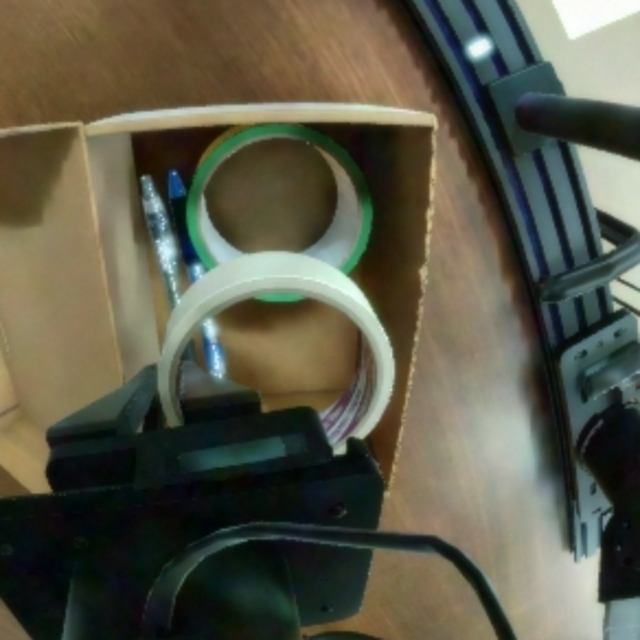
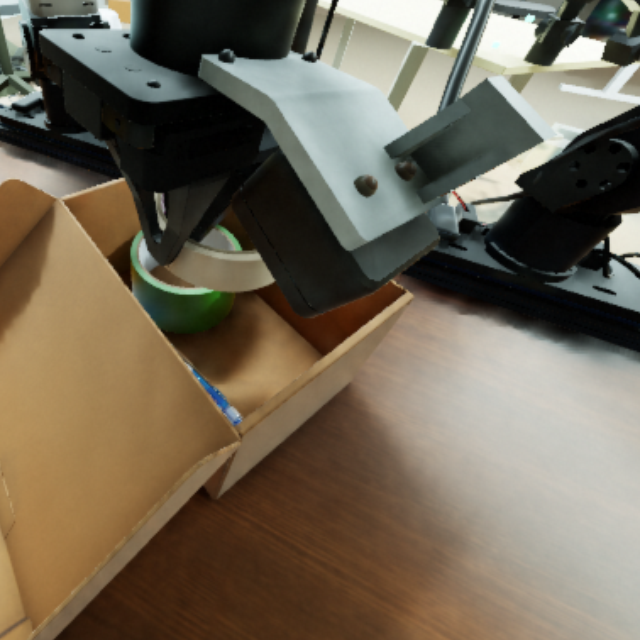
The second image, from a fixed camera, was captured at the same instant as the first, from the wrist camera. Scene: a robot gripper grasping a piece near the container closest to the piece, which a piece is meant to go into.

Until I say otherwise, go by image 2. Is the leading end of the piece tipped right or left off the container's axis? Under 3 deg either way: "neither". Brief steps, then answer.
Leading end at (221, 234)
10 mm back along its center line: (223, 222)
If it were straight, that would be at (223, 222)
The difference has a component of 0.4 px right
At about 1.68 px/mm, that's 0.4 / 1.68 = 0.2 mm
Its back end leans asin(0.2 / 10) = 1° that way, so its leading end points left
So: neither
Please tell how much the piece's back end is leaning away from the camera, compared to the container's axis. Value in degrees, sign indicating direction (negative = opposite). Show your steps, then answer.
If it were straight, the piece would be seen about 49° from end-on
It's seen about 48° from end-on
Its back end leans 49 - 48 = 1° toward the camera, so its leading end points away from the camera
So: -1
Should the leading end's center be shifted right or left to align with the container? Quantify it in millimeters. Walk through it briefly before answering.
Leading end at (221, 234), container at (217, 243)
Gap along the axis ≈ 8.9 mm
Pushed straight in, it lands at (219, 244)
Its miss has a component of 2.8 px right
Scale that way ≈ 1.59 px/mm
Offset = 2.8 / 1.59 = 1.8 mm
So: 1.8 mm left
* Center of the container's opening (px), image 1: (269, 340)
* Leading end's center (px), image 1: (272, 354)
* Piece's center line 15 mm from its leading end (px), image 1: (275, 374)
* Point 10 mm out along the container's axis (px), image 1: (271, 351)
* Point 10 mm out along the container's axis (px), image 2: (218, 231)
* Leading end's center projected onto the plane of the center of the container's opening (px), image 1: (270, 344)
